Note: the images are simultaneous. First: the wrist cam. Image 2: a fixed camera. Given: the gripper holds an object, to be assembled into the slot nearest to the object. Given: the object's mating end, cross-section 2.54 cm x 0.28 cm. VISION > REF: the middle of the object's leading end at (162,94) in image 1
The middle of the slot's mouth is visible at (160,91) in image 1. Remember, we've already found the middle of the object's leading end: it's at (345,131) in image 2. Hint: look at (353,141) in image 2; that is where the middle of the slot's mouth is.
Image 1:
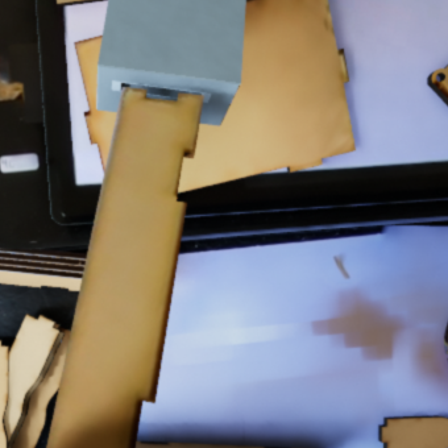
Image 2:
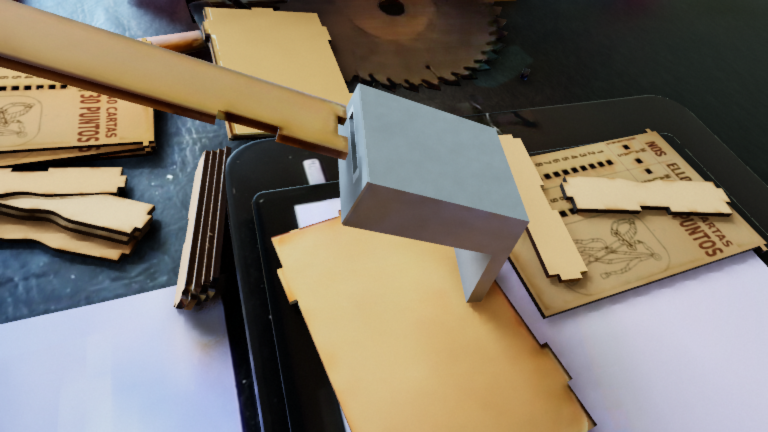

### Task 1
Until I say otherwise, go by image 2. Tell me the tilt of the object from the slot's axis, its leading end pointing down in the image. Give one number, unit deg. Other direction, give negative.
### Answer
0.5
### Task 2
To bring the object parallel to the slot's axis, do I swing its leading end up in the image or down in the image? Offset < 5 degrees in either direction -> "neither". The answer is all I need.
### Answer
neither
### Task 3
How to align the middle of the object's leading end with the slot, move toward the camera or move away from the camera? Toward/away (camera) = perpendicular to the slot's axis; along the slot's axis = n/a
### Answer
away
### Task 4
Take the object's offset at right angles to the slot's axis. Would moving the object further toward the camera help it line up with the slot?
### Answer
No
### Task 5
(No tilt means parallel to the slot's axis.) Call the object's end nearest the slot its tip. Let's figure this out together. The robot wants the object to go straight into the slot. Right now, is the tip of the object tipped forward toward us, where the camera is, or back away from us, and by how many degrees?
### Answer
Forward toward us, 3.7 degrees.
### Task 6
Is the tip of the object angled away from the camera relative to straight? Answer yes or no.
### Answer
no
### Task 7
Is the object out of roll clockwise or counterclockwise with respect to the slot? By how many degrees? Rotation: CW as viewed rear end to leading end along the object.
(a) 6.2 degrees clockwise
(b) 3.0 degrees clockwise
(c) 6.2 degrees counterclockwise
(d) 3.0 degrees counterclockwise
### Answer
c
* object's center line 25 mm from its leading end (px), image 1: (149,165)
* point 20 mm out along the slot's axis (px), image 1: (154,145)
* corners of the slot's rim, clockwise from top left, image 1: (121,82), (202,93), (199,100), (120,90)
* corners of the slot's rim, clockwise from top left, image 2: (352,110), (357,167), (353,175), (349,118)
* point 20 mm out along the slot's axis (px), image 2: (290,124)
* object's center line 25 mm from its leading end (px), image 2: (263,106)
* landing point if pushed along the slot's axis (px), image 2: (357,134)
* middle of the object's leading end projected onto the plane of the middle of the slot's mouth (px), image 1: (163,84)
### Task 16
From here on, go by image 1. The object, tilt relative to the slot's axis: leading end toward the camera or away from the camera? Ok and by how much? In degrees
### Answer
1.7 degrees toward
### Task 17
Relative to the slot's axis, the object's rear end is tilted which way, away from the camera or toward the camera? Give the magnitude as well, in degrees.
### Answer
1.7 degrees away
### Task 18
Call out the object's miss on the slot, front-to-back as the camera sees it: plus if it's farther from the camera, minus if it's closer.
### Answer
-3.4 mm
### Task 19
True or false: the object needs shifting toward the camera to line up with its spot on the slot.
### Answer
False
